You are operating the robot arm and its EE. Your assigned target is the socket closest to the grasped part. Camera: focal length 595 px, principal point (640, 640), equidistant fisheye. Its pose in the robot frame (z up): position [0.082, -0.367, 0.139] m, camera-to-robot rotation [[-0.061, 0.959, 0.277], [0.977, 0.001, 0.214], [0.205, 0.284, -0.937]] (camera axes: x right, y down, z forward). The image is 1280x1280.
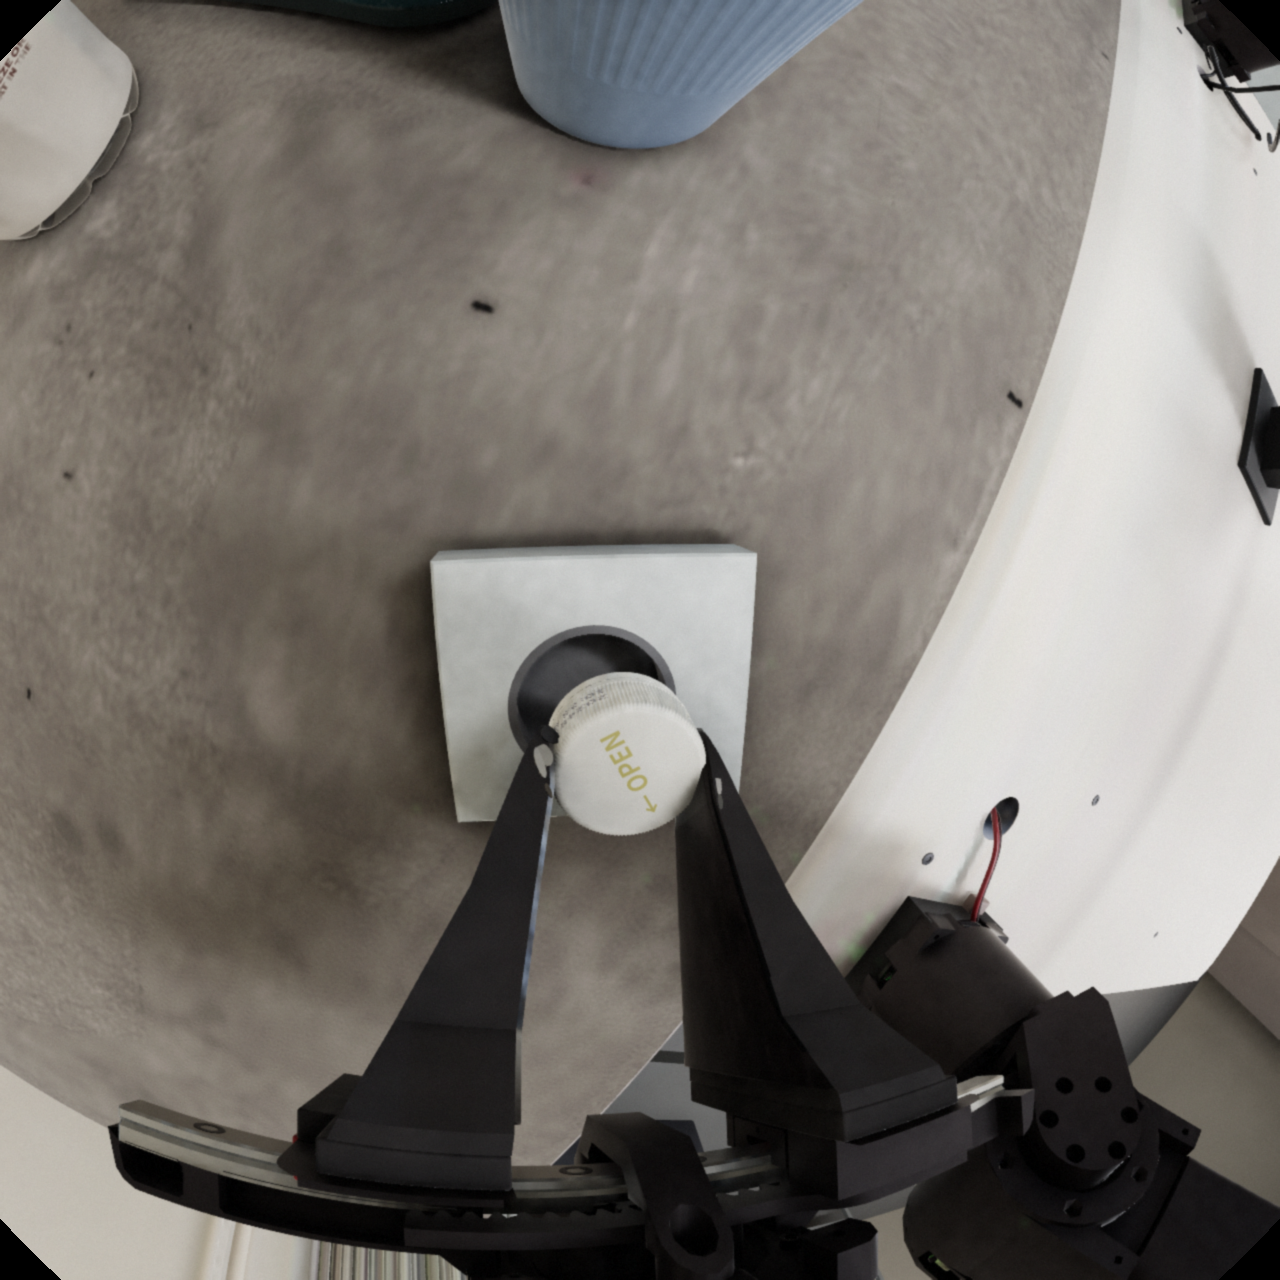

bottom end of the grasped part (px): (618, 737)
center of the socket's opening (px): (593, 707)
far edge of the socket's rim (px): (616, 769)
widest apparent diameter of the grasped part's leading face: 143 px
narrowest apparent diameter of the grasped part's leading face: 123 px
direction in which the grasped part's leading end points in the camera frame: [-0.19, -0.33, 0.93]
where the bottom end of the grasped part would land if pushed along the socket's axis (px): (608, 713)
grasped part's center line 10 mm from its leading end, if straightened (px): (627, 759)
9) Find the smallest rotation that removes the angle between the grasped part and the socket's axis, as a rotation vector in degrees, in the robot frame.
[-1, -3, 0]
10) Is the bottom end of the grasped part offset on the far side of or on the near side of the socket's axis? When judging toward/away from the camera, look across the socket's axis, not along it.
far side
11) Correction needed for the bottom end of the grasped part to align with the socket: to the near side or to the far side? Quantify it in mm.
2.6 mm to the near side
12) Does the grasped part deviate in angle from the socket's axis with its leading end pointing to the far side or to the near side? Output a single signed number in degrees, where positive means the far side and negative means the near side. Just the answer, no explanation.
-2.3
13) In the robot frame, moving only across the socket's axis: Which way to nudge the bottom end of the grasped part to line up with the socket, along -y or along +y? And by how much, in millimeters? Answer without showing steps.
3.5 mm -y
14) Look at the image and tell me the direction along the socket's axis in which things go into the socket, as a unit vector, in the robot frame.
[0.00, 0.00, -1.00]
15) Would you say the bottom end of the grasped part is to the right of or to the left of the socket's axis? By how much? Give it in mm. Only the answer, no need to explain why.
2.8 mm right
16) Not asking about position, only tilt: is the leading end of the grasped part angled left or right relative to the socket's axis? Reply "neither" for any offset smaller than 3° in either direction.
neither
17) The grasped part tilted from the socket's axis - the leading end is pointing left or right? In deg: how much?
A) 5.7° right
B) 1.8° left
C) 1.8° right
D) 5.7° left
C
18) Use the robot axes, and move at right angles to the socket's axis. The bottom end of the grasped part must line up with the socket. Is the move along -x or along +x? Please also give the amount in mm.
1.5 mm -x
